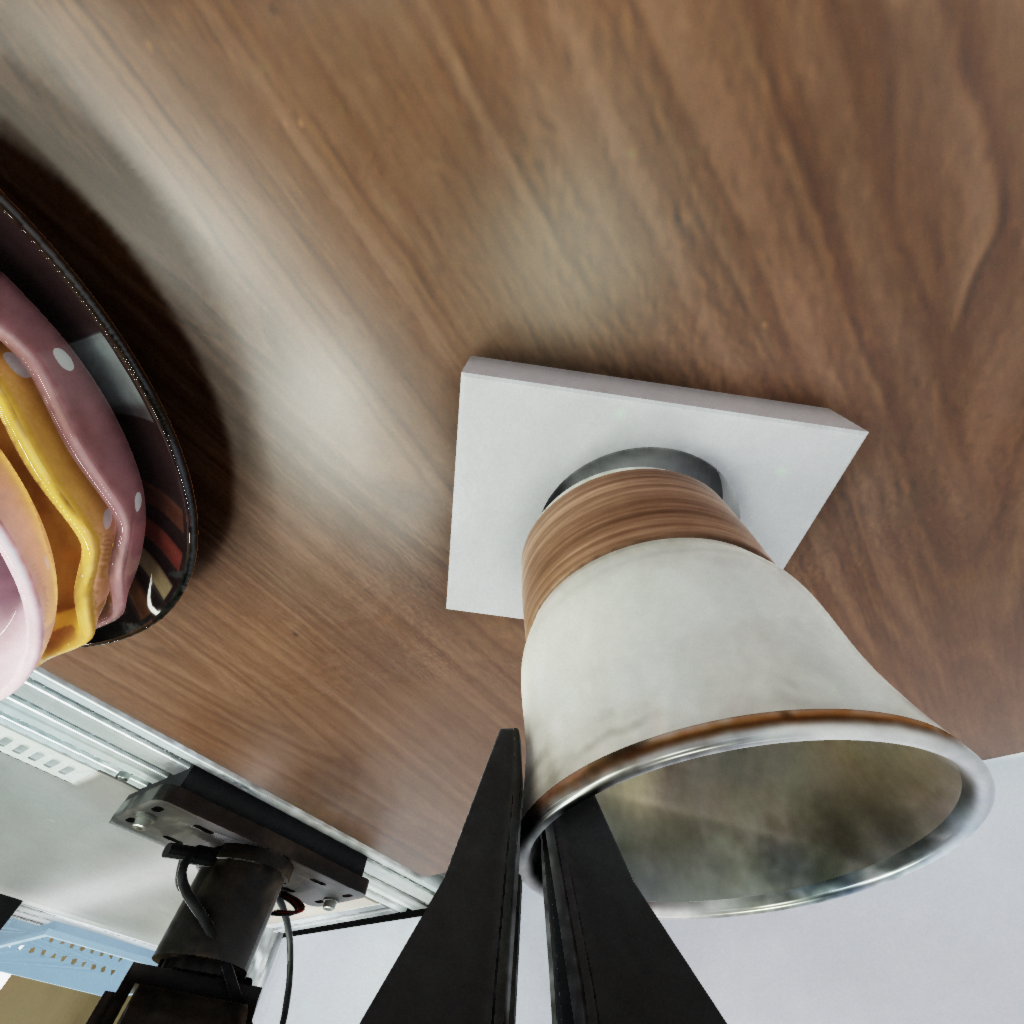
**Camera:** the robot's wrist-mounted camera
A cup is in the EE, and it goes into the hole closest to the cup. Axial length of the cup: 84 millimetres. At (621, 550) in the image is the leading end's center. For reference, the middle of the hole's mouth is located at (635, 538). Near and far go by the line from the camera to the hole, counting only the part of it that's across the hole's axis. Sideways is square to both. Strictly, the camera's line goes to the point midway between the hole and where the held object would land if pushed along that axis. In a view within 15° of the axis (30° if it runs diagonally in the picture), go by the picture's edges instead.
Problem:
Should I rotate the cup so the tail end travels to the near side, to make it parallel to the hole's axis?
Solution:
Yes
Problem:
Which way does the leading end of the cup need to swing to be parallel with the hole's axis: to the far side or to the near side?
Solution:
Far side
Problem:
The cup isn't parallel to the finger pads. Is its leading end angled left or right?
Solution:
Left
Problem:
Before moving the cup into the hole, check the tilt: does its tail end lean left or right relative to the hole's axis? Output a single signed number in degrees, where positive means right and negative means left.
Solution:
4
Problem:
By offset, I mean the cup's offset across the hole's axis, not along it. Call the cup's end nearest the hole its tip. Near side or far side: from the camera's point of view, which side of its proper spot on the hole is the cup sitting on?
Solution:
Near side
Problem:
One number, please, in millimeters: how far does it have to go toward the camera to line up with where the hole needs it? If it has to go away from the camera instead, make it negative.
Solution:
-5.7 mm
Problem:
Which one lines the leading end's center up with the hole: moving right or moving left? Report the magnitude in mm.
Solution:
Right, 5.7 mm
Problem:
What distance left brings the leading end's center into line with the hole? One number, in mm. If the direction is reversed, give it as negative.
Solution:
-5.7
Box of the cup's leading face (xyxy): [526, 465, 719, 616]
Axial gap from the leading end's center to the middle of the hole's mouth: 11.7 mm
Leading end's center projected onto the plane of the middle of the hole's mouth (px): (616, 530)
